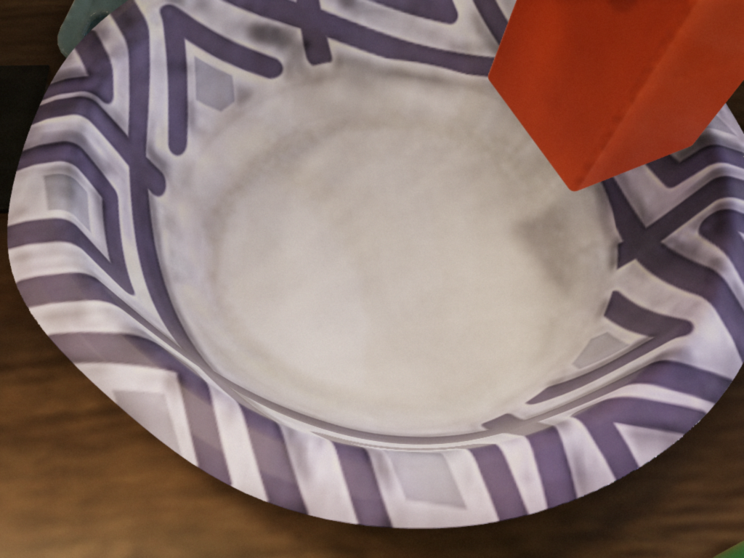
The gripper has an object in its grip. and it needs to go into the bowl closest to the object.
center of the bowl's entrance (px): (403, 145)
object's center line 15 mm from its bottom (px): (621, 55)
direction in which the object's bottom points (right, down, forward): [-0.14, 0.48, 0.87]
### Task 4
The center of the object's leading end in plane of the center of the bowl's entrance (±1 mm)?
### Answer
no
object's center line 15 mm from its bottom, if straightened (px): (613, 50)
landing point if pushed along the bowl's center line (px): (569, 157)
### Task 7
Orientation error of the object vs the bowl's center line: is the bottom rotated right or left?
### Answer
left
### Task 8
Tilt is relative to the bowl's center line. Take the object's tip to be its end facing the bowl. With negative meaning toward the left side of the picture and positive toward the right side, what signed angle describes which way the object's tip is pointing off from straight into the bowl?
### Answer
-5°
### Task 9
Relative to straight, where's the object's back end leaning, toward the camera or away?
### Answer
It's leaning toward the camera.
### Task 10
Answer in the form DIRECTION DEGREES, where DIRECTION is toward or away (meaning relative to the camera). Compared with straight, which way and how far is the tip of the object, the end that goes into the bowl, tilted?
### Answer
away 2
